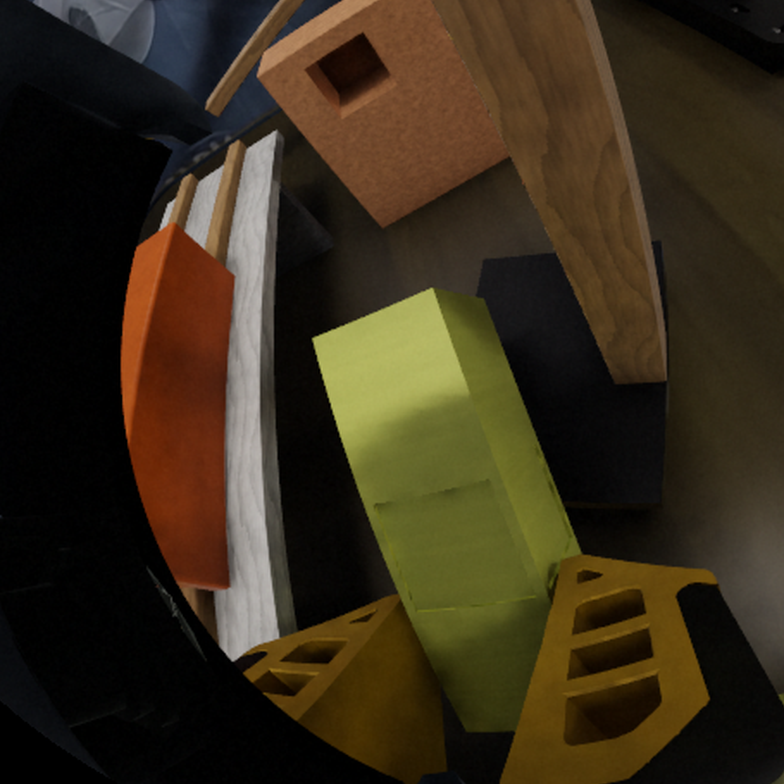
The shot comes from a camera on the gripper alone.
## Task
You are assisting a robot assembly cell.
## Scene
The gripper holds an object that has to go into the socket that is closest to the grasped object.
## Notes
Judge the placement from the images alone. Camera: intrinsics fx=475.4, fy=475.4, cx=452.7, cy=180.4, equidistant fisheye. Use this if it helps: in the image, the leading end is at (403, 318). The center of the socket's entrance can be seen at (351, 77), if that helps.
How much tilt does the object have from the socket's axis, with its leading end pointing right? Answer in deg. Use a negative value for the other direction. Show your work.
Leading end at (403, 318)
50 mm back along its center line: (478, 527)
If it were straight, that would be at (463, 536)
The difference has a component of 18.5 px right
At about 5.29 px/mm, that's 18.5 / 5.29 = 3.5 mm
Its tail end leans asin(3.5 / 50) = 4° that way, so its leading end points left
Final answer: -4
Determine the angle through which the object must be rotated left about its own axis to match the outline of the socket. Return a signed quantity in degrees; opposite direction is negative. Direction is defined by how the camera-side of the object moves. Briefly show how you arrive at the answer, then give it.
Across its leading end, its midline runs from (351, 339) to (461, 293)
Matched to the socket, that would run from (348, 339) to (463, 294)
So it's rolled about 5° left
Final answer: -5
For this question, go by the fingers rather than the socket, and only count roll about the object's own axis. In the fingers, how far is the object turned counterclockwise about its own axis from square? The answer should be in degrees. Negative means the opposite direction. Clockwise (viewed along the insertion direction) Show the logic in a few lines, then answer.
Across its leading end, its midline runs from (351, 339) to (461, 293)
Square in the fingers, that would run from (347, 339) to (464, 294)
So it's rolled about 6° counterclockwise
Final answer: 6
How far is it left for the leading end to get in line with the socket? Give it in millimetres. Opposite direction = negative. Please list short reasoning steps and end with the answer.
Leading end at (403, 318), socket at (351, 77)
Gap along the axis ≈ 137.0 mm
Pushed straight in, it lands at (351, 77)
Its miss has a component of 0.2 px right
Scale that way ≈ 2.19 px/mm
Offset = 0.2 / 2.19 = 0.1 mm
Final answer: 0.1
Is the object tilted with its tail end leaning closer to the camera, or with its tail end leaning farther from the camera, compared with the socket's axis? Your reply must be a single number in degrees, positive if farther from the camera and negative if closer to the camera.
26
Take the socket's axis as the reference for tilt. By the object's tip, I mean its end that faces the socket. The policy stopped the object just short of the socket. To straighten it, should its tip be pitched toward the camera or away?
Its tip should be pitched away from the camera.
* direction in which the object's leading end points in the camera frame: [-0.33, -0.84, 0.42]
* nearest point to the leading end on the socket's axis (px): (403, 318)
